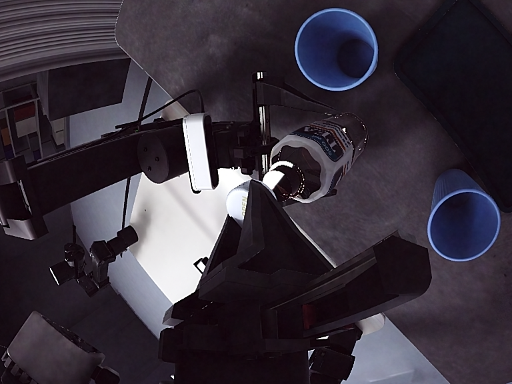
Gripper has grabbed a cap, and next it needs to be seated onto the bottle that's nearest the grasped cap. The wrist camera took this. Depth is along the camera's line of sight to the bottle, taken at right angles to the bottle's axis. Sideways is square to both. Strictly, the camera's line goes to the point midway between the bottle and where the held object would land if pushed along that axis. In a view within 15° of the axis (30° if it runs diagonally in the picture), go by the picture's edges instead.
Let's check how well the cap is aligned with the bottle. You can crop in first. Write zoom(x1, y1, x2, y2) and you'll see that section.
zoom(240, 130, 340, 230)
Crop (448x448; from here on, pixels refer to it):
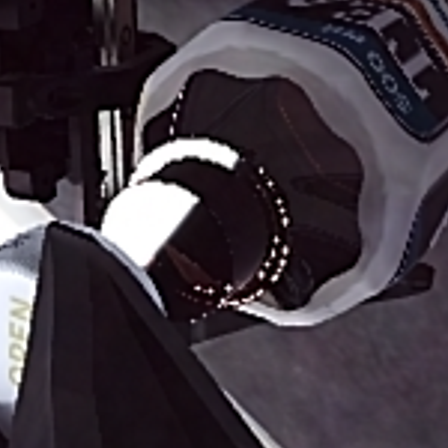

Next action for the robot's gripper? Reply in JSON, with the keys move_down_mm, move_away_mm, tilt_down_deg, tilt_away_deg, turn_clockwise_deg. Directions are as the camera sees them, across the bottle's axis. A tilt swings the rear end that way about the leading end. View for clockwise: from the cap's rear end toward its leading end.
{"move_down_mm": -0.4, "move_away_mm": 0.0, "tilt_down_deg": 0, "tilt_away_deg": 0, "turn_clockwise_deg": 0}

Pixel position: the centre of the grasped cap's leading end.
[80, 318]

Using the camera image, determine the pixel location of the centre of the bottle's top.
[164, 253]

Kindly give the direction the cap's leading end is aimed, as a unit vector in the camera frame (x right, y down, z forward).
[0.55, -0.37, 0.74]

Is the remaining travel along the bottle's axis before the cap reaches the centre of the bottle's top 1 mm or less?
no

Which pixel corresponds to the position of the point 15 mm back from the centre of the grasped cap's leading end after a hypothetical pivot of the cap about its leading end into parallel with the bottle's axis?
[19, 363]

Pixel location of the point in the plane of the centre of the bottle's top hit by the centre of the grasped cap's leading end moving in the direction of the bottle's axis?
[165, 255]
